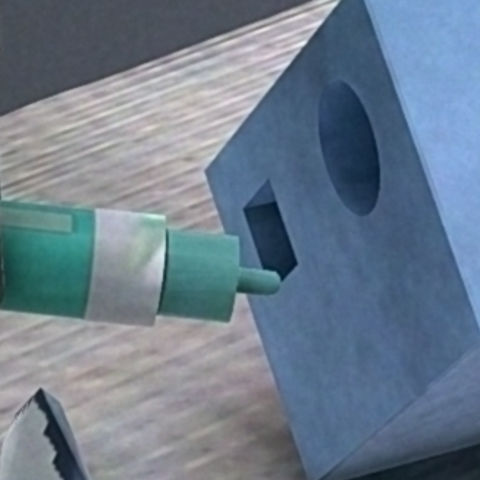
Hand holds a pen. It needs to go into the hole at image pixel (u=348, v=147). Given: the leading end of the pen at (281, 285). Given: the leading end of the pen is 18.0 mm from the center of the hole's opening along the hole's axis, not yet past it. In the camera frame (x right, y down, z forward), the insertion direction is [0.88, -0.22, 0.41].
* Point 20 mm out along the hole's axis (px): (233, 174)
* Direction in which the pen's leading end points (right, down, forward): [0.98, 0.11, 0.19]
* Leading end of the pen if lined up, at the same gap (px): (244, 171)
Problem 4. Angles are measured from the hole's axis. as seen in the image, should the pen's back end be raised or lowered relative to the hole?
it should be lowered.
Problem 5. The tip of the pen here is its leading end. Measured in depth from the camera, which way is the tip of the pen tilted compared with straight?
Toward the camera
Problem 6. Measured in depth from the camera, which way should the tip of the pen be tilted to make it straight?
Away from the camera
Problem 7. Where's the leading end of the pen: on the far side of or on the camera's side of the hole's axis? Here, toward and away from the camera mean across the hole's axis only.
Camera's side
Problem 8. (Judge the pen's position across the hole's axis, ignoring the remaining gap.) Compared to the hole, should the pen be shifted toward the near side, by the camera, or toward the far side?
Toward the far side, 4.1 mm.
